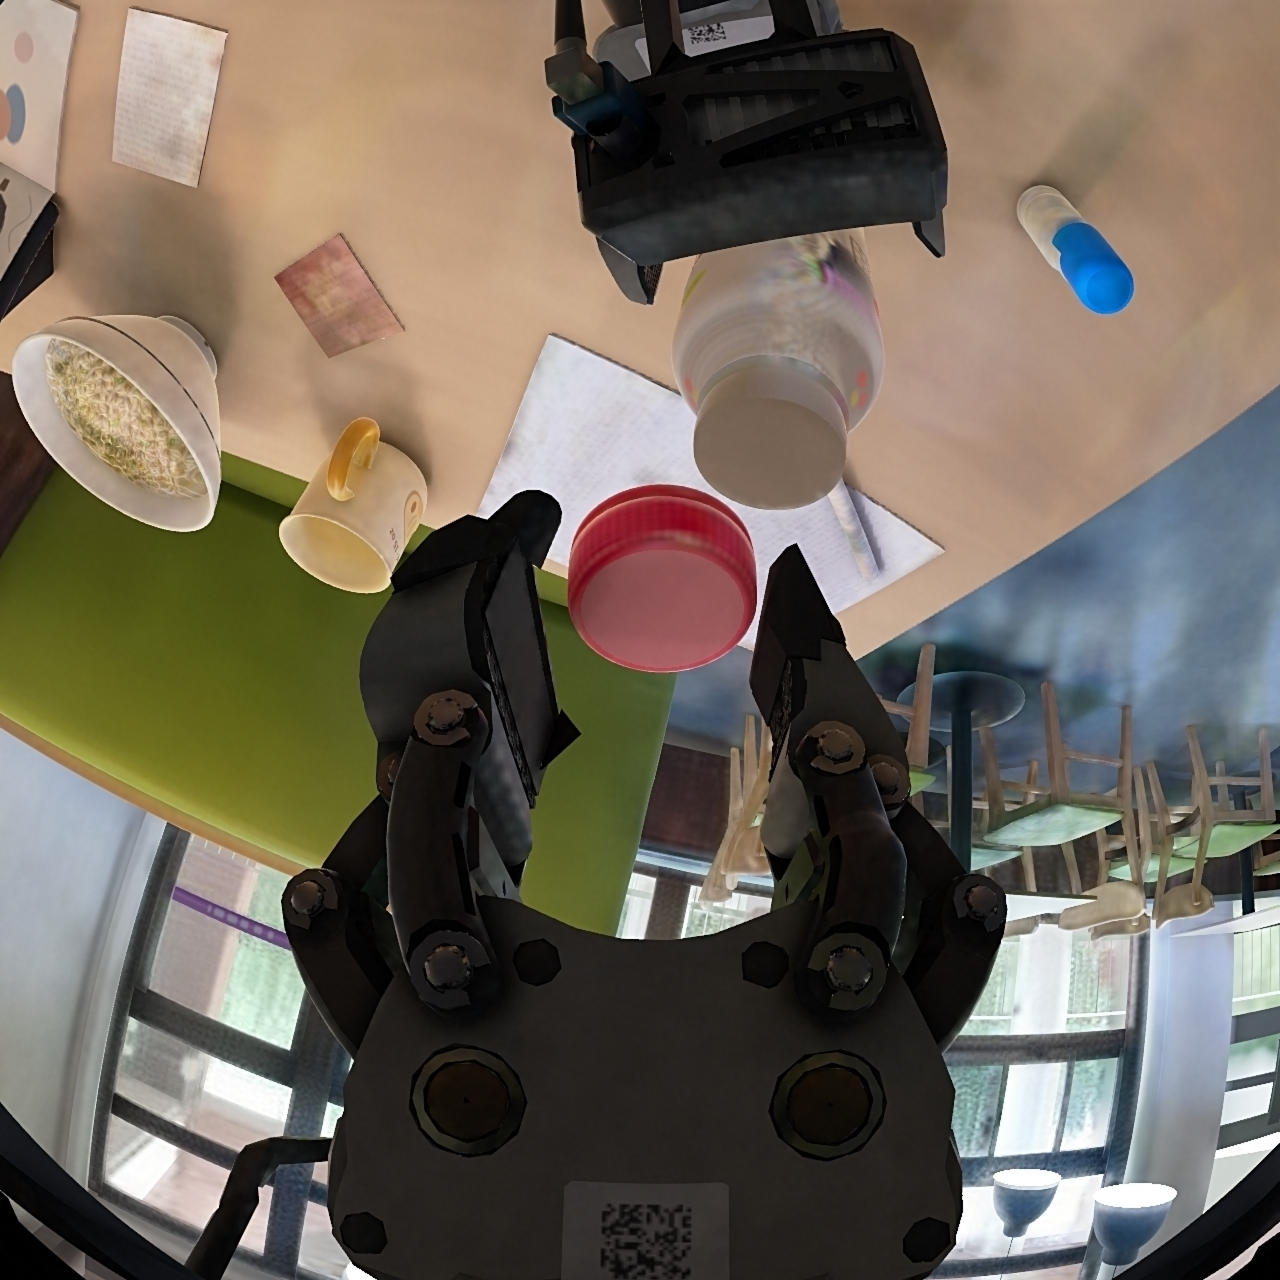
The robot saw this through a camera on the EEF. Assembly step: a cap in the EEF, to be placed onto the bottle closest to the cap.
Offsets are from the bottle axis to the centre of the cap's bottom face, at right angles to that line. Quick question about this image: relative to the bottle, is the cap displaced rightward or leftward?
It's displaced leftward.
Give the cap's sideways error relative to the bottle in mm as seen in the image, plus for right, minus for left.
-20.7 mm
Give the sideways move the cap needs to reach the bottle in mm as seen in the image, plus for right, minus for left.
+20.7 mm
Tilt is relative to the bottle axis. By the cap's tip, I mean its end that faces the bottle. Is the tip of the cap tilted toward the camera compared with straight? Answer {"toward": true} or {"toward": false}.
{"toward": false}
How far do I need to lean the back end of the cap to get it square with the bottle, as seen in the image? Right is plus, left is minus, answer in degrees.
-10°
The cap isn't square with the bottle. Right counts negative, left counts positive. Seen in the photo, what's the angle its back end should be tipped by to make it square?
10°
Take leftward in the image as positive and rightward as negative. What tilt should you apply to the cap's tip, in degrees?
-10°
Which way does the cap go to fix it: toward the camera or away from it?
Toward the camera, 9.3 mm.
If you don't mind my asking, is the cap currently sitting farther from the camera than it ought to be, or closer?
farther
